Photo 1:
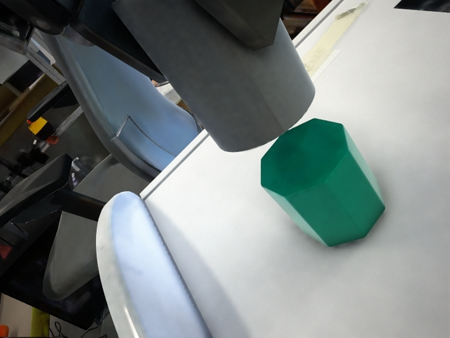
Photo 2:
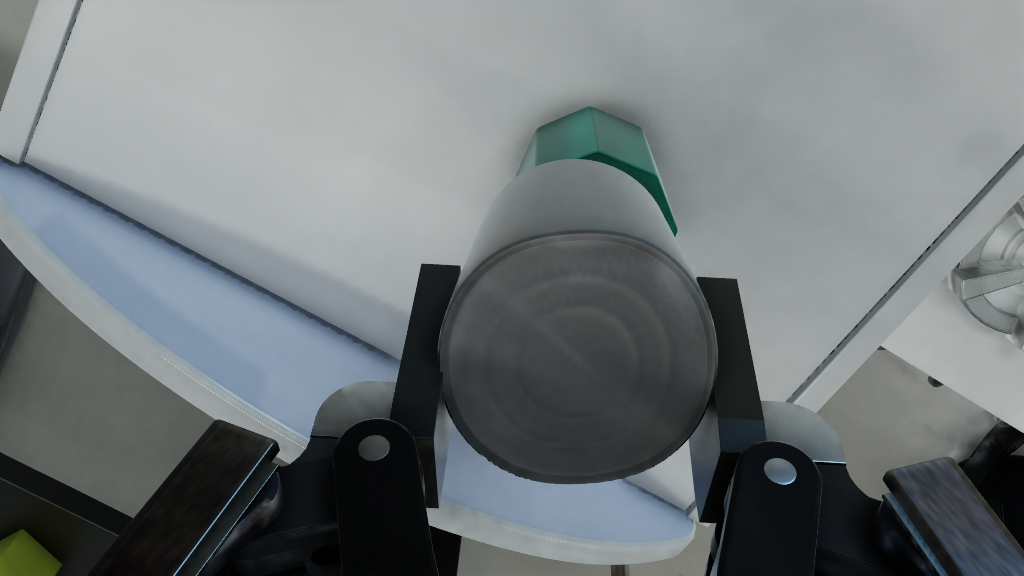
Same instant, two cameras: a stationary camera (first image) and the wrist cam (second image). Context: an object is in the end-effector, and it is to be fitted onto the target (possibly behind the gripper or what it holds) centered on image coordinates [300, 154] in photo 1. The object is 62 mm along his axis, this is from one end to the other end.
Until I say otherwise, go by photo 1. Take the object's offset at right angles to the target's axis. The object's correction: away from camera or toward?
Toward the camera.
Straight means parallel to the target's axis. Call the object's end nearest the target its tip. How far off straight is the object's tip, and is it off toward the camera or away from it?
7°, toward the camera
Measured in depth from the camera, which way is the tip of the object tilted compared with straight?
Toward the camera
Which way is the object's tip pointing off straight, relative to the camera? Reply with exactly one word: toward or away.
toward
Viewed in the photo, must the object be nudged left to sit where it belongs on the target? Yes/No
No
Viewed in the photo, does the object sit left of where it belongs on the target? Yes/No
Yes
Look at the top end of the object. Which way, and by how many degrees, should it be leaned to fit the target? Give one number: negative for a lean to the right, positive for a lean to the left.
+5°
